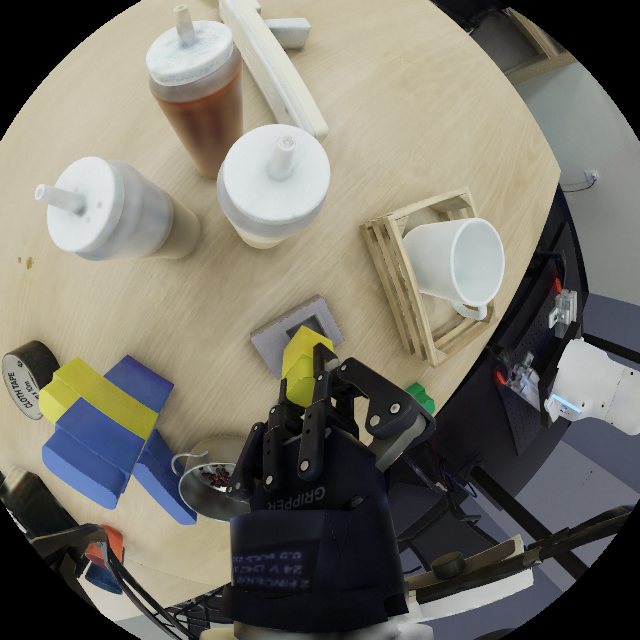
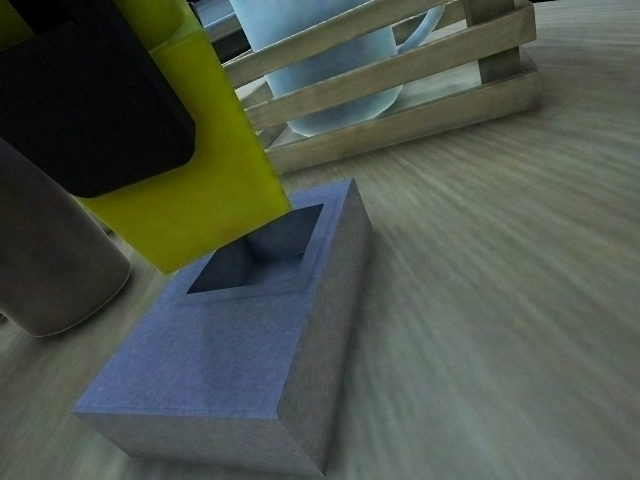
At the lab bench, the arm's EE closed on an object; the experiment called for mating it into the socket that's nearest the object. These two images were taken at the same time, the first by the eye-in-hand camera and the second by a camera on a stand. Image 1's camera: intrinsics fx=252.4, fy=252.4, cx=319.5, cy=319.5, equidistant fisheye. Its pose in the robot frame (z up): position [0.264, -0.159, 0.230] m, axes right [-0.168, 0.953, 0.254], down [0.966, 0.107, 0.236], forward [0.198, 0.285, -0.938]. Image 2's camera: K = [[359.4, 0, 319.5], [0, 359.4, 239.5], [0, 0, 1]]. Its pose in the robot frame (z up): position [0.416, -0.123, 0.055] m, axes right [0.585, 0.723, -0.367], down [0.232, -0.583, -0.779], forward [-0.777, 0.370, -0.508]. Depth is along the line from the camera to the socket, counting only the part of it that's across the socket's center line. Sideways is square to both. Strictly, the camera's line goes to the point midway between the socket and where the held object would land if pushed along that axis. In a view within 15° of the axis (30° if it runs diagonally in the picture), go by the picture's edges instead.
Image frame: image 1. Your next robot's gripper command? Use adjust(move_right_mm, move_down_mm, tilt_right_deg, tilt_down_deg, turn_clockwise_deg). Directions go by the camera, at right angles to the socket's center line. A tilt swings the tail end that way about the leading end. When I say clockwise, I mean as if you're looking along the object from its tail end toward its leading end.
adjust(4.8, -2.1, 11, -16, 31)
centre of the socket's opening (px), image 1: [308, 336]
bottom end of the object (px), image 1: [307, 345]
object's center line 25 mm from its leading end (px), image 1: [308, 364]
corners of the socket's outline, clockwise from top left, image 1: [285, 331], [315, 313], [330, 341], [301, 358]
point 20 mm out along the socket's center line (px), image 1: [313, 343]
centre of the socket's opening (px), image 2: [259, 246]
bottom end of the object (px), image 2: [215, 200]
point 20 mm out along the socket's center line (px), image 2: [222, 184]
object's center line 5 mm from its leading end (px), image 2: [204, 185]
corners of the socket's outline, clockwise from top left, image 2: [235, 223], [324, 203], [293, 278], [185, 294]
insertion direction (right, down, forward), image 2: [0.37, 0.78, 0.51]
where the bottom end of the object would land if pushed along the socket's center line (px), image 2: [251, 258]
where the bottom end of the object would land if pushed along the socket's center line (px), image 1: [303, 339]
